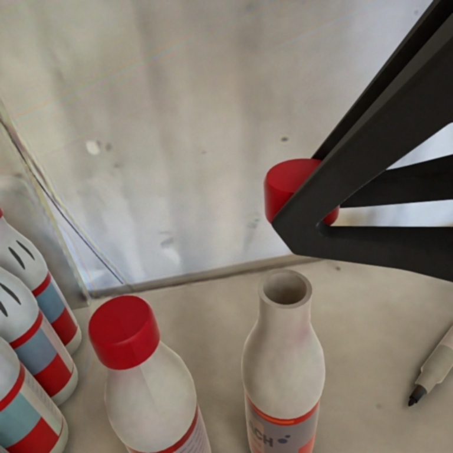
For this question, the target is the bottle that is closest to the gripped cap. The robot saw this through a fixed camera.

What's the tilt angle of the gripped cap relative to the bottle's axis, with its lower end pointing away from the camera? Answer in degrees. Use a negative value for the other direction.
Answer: 1
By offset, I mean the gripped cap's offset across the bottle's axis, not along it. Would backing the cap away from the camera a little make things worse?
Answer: Yes
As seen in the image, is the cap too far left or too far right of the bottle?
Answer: Too far right
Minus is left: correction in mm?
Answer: -5 mm
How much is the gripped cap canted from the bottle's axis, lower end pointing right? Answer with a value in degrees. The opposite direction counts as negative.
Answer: 3
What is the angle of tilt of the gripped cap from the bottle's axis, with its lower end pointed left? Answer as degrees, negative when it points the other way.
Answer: -3
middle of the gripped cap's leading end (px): x=301, y=210
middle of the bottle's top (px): x=284, y=287
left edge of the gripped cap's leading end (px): x=264, y=210
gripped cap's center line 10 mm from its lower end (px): x=301, y=186
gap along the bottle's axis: 34 mm
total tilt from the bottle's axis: 3 degrees
